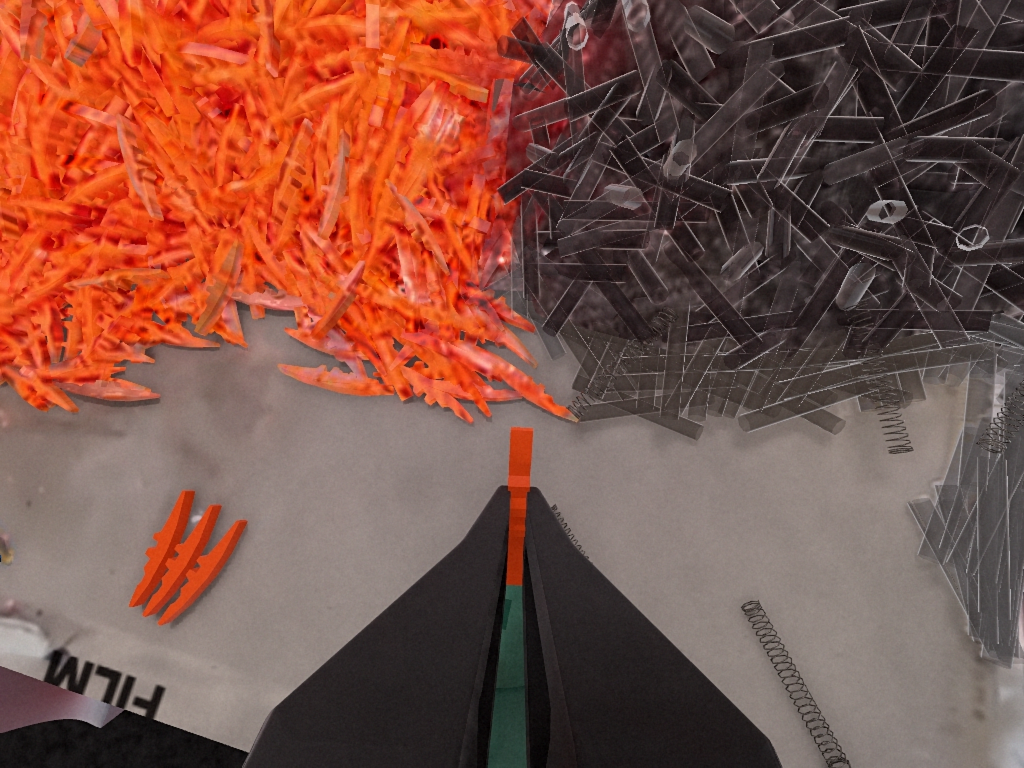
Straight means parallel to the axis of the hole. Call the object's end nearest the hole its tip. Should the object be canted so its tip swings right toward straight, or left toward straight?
Left
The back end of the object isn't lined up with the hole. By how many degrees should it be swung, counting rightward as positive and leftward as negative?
+5°
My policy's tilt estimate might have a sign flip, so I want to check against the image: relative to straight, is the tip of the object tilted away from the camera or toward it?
The tip is tilted away from the camera.
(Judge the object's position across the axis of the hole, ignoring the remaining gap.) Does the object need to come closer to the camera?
No.
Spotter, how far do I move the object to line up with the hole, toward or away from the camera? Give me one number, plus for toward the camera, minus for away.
-4 mm
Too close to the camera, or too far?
Too close.
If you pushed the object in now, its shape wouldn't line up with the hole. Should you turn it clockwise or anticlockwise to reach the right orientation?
Turn it clockwise.
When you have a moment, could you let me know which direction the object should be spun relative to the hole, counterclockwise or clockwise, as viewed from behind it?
Clockwise
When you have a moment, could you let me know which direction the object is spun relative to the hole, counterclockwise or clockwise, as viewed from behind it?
Counterclockwise
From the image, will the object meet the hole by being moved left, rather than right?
Yes
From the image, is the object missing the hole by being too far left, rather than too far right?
No
